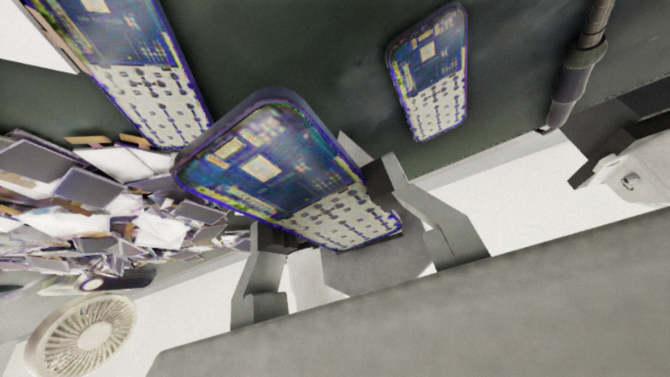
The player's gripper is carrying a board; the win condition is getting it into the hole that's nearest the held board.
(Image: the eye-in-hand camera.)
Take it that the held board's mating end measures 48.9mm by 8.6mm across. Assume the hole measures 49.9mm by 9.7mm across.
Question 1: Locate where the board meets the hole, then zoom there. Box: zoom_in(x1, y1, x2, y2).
zoom_in(130, 27, 480, 377)
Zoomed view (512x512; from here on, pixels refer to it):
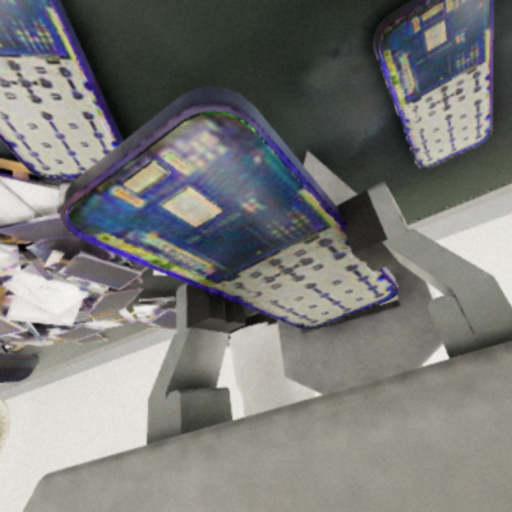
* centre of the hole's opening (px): (345, 310)
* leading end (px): (351, 307)
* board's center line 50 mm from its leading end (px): (296, 269)
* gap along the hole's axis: 1.8 mm
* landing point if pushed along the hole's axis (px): (353, 307)
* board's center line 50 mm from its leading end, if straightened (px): (300, 283)
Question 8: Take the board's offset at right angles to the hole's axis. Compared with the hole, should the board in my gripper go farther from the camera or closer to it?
It should go farther from the camera.
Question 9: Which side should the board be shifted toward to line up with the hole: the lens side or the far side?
the far side
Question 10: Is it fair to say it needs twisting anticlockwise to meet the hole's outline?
No
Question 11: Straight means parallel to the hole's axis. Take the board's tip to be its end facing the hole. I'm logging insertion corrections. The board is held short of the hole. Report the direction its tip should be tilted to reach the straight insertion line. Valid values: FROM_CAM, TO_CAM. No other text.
FROM_CAM
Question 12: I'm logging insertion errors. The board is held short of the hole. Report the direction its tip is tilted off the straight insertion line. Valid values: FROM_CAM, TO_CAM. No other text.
TO_CAM
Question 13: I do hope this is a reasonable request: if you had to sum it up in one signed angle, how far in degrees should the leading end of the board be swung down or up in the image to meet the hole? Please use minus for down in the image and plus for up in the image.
+4°
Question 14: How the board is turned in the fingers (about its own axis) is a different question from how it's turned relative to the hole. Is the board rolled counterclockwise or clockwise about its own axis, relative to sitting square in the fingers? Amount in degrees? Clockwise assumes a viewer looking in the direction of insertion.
counterclockwise, 1 deg
